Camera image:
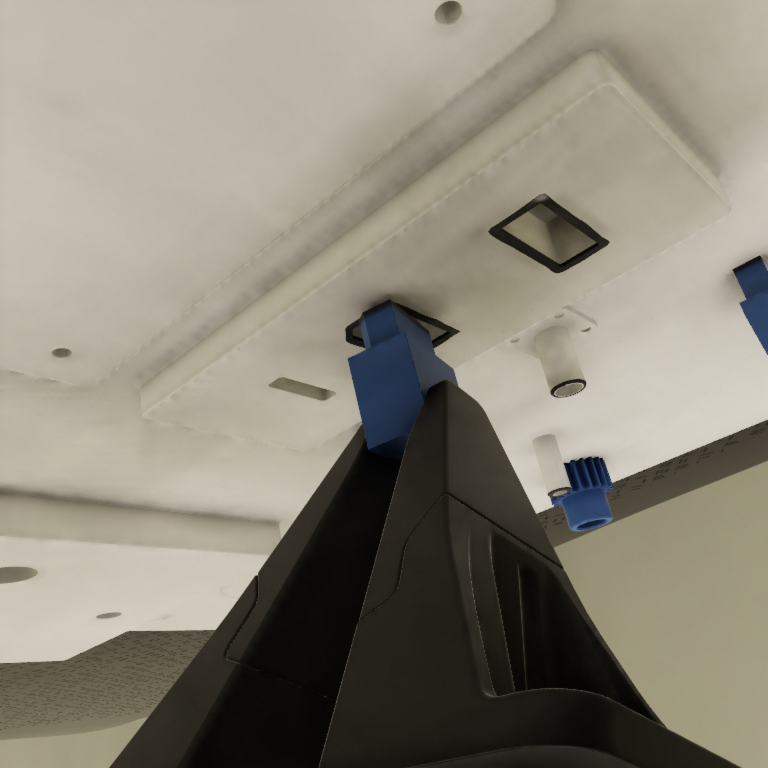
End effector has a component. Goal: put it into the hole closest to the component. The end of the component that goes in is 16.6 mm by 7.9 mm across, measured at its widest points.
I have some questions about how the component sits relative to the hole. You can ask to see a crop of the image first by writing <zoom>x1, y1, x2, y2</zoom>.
<zoom>300, 180, 560, 440</zoom>
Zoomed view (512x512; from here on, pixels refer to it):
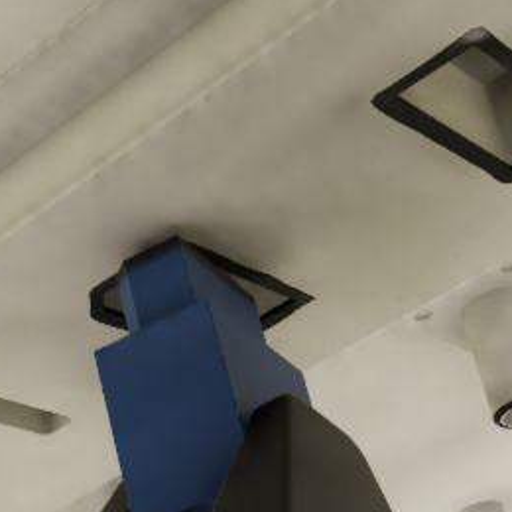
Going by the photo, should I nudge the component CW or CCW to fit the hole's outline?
Nudge it 14° CCW.
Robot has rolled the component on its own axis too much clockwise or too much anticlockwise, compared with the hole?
clockwise
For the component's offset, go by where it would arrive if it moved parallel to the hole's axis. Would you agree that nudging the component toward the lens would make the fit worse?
Yes
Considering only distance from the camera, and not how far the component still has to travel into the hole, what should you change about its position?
Move it farther from the camera
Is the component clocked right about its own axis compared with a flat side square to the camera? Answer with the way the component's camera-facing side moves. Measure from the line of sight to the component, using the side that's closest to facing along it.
No
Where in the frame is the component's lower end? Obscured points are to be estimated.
[182, 284]
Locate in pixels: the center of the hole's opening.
[194, 303]
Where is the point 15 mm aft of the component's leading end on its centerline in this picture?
[217, 420]
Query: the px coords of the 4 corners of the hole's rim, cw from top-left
[86, 305], [172, 248], [297, 301], [213, 351]
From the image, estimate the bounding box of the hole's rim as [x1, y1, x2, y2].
[86, 248, 297, 351]
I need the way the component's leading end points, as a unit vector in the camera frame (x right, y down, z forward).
[-0.22, -0.87, 0.44]
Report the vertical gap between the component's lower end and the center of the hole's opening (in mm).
2 mm
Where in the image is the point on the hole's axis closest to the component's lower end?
[198, 320]
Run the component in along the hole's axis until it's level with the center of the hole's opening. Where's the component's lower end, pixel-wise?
[178, 266]
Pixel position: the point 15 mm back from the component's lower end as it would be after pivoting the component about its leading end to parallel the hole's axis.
[213, 421]
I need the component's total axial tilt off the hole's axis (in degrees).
1°
